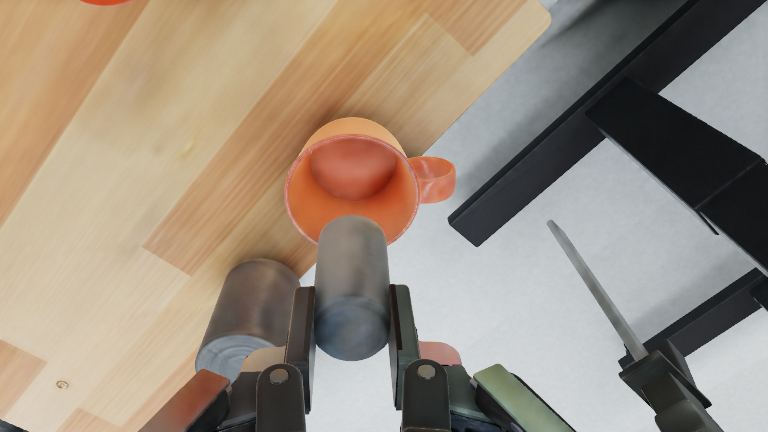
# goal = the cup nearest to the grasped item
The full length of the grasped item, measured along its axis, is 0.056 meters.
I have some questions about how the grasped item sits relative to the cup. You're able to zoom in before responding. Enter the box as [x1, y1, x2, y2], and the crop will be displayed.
[170, 10, 550, 390]
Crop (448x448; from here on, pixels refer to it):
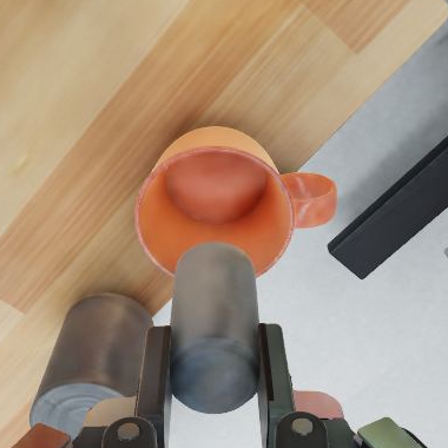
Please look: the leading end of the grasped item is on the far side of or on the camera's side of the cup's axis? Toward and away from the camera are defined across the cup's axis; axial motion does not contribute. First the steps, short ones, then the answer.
Leading end at (215, 274), cup at (215, 222)
Gap along the axis ≈ 16.2 mm
Pushed straight in, it lands at (215, 251)
Its miss has a component of 29.4 px away from the camera
Scale that way ≈ 2.37 px/mm
Offset = 29.4 / 2.37 = 12.4 mm
=> Far side
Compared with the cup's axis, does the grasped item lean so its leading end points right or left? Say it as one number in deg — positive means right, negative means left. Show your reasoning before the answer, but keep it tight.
Leading end at (215, 274)
50 mm back along its center line: (214, 372)
If it were straight, that would be at (213, 369)
The difference has a component of 1.1 px right
At about 3.54 px/mm, that's 1.1 / 3.54 = 0.3 mm
Its tail end leans asin(0.3 / 50) = 0° that way
=> 0
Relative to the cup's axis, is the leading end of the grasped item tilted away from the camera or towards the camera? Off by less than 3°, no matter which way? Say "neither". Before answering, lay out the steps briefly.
Leading end at (215, 274)
50 mm back along its center line: (214, 372)
If it were straight, that would be at (213, 369)
The difference has a component of 2.7 px away from the camera
At about 2.73 px/mm, that's 2.7 / 2.73 = 1.0 mm
Its tail end leans asin(1.0 / 50) = 1° that way, so its leading end points towards the camera
=> neither
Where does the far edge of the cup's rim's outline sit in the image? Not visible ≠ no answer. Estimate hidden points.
(213, 285)
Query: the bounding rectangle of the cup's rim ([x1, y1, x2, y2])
[140, 151, 289, 284]
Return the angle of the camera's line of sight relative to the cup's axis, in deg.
28°
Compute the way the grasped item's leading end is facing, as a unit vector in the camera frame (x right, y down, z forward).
[-0.05, -0.51, 0.86]
